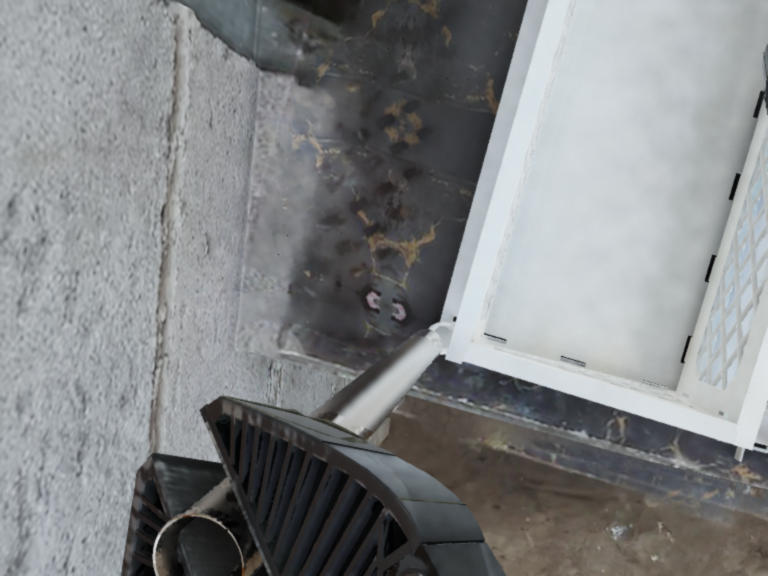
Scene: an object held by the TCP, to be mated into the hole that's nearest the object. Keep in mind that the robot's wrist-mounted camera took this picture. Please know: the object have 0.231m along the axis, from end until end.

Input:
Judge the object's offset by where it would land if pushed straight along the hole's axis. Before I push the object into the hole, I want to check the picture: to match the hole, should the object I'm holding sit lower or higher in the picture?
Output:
lower

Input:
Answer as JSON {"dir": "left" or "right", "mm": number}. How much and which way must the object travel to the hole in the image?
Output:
{"dir": "left", "mm": 2.7}

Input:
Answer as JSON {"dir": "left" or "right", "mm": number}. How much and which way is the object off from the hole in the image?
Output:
{"dir": "right", "mm": 2.7}

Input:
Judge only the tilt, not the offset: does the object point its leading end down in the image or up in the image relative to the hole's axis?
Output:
up
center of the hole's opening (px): (441,338)
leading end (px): (426,344)
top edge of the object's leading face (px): (426,328)
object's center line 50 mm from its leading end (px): (408,362)
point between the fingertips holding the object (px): (223,439)
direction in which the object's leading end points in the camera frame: [0.21, -0.06, 0.98]

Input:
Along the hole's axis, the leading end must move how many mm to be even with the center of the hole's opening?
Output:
Hard to tell from nearly end-on: probably 81 to 126 mm. A side view would settle it.
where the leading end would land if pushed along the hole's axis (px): (445,335)
